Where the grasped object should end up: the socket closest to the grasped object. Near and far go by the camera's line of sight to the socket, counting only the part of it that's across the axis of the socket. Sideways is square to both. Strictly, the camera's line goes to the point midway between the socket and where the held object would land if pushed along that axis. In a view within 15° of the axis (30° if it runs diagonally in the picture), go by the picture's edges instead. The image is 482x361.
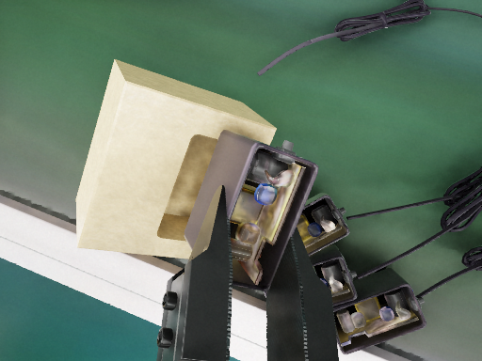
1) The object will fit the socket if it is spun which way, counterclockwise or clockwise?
counterclockwise
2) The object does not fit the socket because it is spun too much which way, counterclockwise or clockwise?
clockwise
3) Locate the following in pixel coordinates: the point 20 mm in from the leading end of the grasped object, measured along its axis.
(244, 204)
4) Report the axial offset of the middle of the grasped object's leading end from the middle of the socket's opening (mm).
8.6
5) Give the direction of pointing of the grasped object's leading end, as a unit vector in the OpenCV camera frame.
[-0.33, -0.23, 0.92]
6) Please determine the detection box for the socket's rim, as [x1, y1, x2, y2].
[155, 132, 251, 244]
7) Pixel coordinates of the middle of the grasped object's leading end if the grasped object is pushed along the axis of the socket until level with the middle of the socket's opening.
(222, 182)
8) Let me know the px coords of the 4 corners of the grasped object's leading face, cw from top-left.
(221, 127), (274, 147), (235, 249), (181, 236)
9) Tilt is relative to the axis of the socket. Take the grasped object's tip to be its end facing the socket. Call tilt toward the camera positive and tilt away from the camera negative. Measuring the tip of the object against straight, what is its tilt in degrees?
-12.5°
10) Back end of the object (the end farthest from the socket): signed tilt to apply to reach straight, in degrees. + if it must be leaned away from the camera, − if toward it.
12.5°
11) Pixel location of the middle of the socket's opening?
(203, 193)
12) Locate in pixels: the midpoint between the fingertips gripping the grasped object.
(252, 196)
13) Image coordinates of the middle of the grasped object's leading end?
(228, 191)
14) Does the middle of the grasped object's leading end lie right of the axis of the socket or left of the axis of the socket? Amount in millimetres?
10.0 mm right
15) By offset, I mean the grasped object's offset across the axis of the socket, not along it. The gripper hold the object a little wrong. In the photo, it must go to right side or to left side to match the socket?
Left side
